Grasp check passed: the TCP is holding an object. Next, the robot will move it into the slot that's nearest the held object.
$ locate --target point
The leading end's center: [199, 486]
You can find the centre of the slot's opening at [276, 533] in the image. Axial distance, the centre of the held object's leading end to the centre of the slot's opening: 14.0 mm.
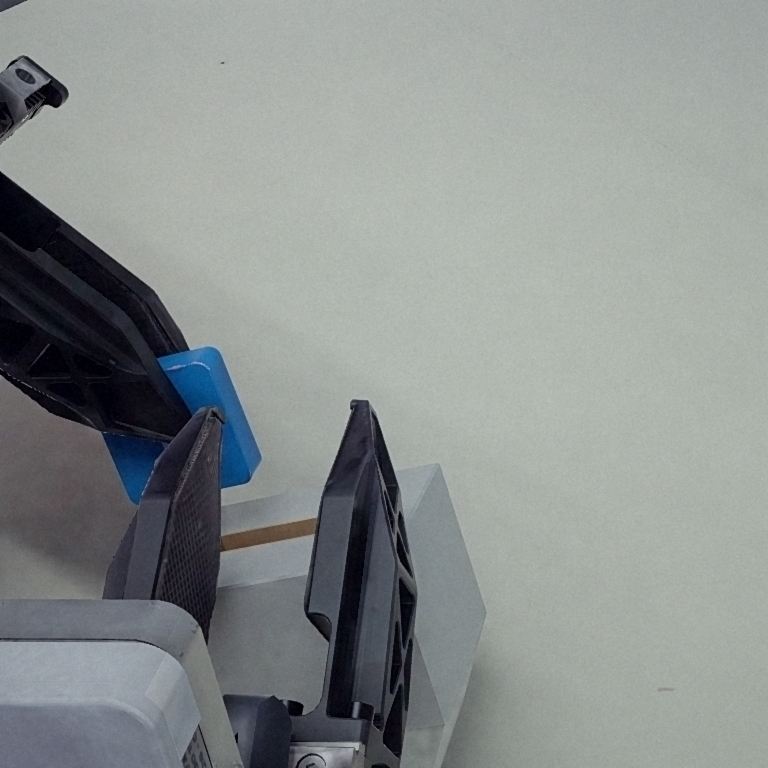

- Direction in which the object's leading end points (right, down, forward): [0.32, 0.88, 0.34]
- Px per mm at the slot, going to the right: 4.3
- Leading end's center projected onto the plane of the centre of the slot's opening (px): [218, 539]
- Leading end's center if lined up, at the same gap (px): [258, 479]
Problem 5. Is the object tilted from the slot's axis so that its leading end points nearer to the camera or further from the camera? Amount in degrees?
Further, 3.8°
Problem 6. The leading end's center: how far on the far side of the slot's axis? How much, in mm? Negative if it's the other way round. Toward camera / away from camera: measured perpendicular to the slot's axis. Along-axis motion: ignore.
10
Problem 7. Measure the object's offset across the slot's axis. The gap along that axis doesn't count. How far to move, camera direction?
10 mm toward the camera.
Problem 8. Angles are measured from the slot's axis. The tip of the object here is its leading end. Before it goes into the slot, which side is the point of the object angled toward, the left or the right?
It's angled toward the right.
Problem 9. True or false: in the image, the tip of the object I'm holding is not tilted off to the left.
True
